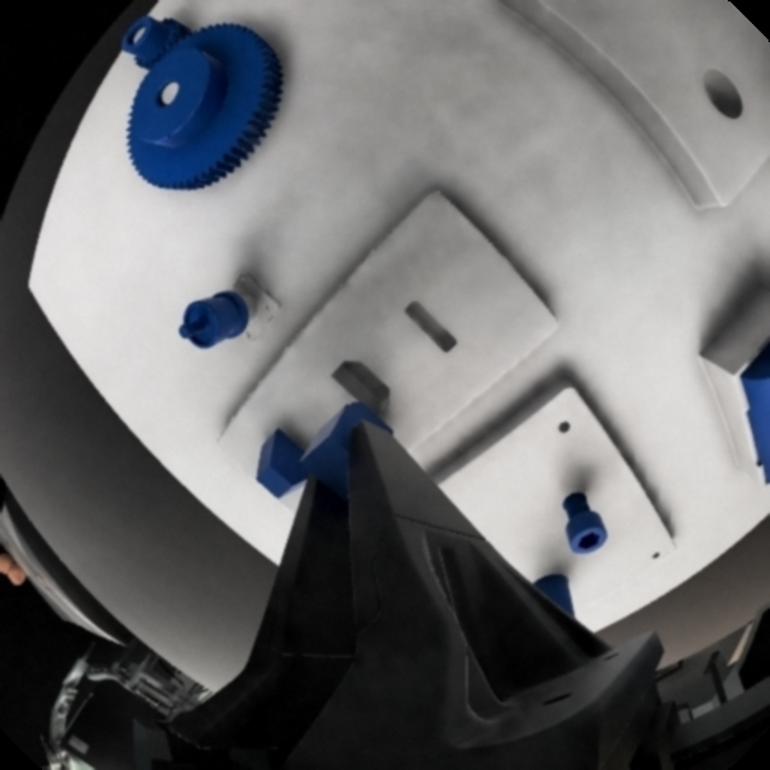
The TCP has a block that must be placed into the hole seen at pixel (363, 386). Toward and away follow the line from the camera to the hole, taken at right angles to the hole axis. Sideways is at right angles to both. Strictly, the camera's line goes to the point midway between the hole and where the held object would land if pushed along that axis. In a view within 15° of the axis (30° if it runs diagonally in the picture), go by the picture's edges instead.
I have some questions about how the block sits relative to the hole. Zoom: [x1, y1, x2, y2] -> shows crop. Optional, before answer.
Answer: [260, 340, 450, 530]
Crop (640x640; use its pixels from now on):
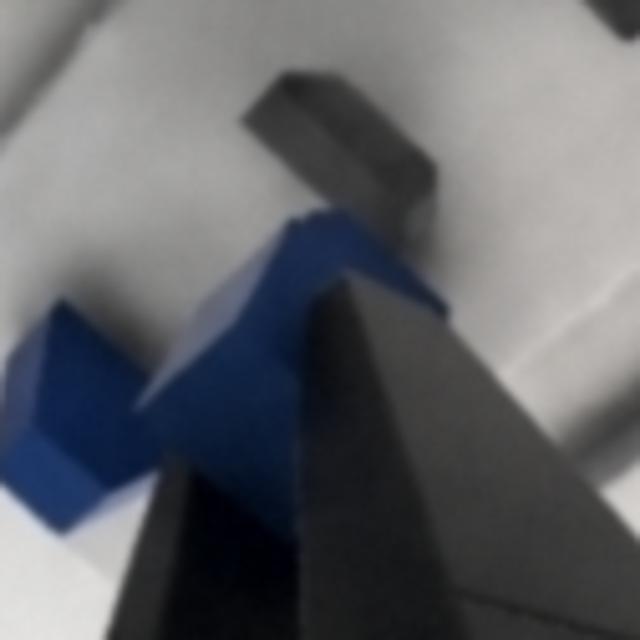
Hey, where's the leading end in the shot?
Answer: [367, 286]
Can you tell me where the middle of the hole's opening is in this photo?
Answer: [349, 157]
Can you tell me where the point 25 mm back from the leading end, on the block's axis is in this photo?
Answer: [294, 465]
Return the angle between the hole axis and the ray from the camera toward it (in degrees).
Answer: 26°
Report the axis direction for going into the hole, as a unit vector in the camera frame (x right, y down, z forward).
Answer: [0.18, -0.37, 0.91]
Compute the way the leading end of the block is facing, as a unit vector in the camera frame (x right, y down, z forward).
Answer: [0.17, -0.41, 0.90]
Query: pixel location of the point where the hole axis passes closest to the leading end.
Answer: [336, 178]
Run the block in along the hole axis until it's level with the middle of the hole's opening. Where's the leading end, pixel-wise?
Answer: [378, 261]
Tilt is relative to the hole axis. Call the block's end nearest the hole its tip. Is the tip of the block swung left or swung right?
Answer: It's swung left.
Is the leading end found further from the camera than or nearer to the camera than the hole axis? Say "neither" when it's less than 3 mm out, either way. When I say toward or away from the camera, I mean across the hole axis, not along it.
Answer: further
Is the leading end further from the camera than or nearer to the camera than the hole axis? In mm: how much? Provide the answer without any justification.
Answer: further, 8 mm
